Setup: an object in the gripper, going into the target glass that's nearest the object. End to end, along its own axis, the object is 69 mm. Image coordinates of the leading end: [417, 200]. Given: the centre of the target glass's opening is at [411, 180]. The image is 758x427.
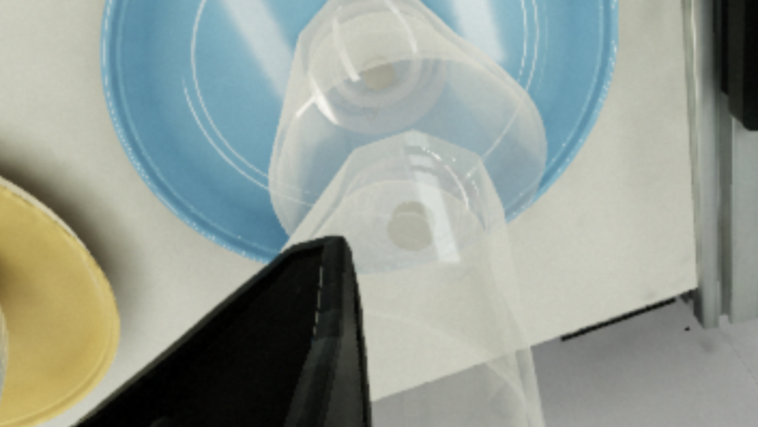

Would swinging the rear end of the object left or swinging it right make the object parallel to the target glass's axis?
Right
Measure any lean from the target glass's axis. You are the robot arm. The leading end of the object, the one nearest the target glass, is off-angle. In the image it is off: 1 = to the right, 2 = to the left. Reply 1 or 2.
1
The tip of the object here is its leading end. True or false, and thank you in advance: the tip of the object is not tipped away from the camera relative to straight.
False
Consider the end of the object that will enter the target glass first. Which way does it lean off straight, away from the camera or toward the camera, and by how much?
Away from the camera, 8°
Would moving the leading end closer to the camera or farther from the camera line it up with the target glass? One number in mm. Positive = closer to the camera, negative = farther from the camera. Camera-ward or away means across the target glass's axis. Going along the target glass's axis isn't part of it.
1
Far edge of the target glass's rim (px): [438, 267]
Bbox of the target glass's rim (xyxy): [277, 59, 539, 273]
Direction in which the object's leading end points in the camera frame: [0.19, -0.52, 0.84]
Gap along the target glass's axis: 8 mm
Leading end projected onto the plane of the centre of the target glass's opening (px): [412, 182]
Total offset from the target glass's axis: 1 mm
